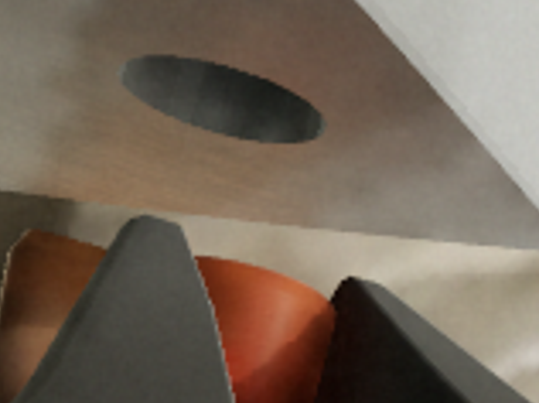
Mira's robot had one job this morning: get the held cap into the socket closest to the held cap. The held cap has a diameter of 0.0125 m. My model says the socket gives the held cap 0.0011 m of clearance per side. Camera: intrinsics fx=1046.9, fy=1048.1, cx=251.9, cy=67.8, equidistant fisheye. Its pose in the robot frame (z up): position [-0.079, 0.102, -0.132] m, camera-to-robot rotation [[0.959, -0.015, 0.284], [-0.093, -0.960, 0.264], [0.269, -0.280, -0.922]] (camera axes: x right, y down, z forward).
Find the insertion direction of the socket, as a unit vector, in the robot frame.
[0.35, 0.94, 0.00]

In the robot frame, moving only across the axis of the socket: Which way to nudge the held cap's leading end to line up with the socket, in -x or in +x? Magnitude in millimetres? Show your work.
Move right ≈ -5.1 mm, along [0.92, -0.35, 0.20]
Move away from the camera ≈ -1.9 mm, along [0.19, -0.07, -0.98]
x: -5.1 × 0.92 + -1.9 × 0.19 = -5.1 mm
Final answer: -x, 5.1 mm

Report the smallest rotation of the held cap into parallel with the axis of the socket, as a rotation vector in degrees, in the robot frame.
[4, -1, 1]

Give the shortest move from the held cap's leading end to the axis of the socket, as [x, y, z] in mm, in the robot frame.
[-5.0, 1.9, 0.9]

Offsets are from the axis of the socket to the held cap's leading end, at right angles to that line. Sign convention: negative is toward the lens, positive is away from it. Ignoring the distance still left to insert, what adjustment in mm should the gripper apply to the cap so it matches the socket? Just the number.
-1.9

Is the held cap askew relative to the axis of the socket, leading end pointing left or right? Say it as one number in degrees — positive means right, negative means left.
0

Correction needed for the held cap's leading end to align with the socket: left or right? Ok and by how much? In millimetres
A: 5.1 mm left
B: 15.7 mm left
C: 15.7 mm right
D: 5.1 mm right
A

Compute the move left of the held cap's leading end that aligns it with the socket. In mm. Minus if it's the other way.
5.1

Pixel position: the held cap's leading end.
[249, 283]

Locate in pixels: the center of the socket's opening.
[221, 102]

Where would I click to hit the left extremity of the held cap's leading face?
[159, 257]

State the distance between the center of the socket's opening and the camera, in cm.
7.2 cm

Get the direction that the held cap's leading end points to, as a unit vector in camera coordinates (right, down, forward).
[0.25, -0.87, 0.42]

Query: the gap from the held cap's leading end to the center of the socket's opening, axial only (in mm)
11.2 mm

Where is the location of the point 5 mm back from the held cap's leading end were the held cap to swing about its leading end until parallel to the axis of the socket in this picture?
[230, 354]

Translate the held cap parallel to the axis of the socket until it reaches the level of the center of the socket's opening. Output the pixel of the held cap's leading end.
[289, 130]
